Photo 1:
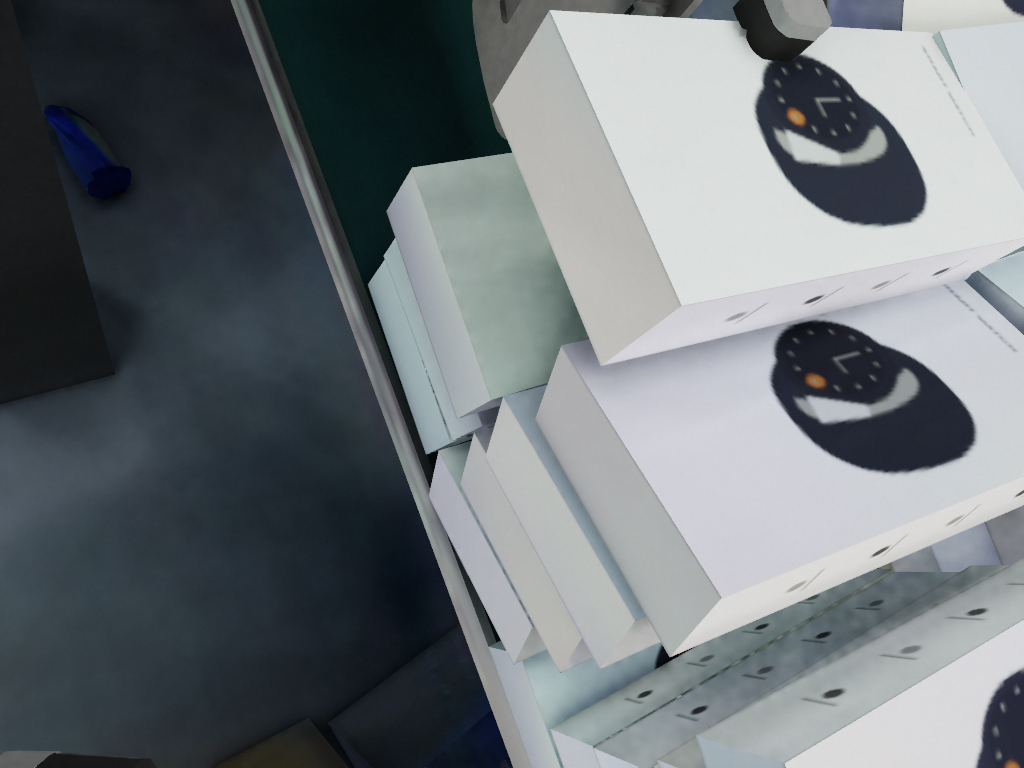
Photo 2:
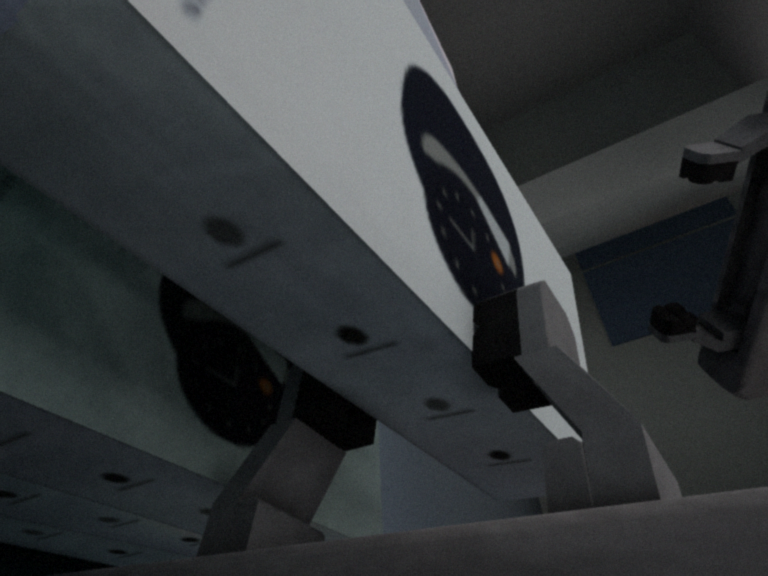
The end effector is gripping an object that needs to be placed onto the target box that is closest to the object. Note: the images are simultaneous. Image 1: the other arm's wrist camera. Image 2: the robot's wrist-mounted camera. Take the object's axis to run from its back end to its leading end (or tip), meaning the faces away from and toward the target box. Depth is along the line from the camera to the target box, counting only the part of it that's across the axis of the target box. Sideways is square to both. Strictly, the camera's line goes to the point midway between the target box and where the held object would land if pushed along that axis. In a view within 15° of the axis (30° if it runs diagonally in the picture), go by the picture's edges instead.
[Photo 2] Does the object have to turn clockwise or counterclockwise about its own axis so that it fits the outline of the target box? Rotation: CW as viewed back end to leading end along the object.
counterclockwise
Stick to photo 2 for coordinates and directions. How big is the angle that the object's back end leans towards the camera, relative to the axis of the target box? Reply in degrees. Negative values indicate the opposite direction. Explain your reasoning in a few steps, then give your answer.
If it were straight, the object would be seen about 69° from end-on
It's seen about 59° from end-on
Its back end leans 69 - 59 = 10° closer to the camera, so its leading end points farther from the camera
Answer: 10
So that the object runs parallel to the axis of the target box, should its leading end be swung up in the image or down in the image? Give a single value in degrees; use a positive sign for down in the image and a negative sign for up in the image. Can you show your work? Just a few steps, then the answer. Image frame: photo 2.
Leading end at [358, 256]
30 mm back along its center line: [459, 215]
If it were straight, that would be at [463, 210]
The difference has a component of 3.7 px down in the image
At about 4.18 px/mm, that's 3.7 / 4.18 = 0.9 mm
Its back end leans asin(0.9 / 30) = 2° that way, so its leading end points up in the image
Answer: 2
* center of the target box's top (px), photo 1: [651, 237]
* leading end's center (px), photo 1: [753, 205]
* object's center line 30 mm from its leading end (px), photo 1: [825, 146]
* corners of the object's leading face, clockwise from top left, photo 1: [492, 104], [854, 98], [953, 283], [600, 366]
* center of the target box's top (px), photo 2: [242, 347]
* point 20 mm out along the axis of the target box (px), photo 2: [299, 324]
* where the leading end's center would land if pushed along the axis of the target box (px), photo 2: [230, 312]
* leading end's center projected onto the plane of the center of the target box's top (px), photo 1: [673, 255]
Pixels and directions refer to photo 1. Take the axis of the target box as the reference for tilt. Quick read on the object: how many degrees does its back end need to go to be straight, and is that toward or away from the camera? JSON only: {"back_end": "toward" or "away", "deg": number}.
{"back_end": "toward", "deg": 8}
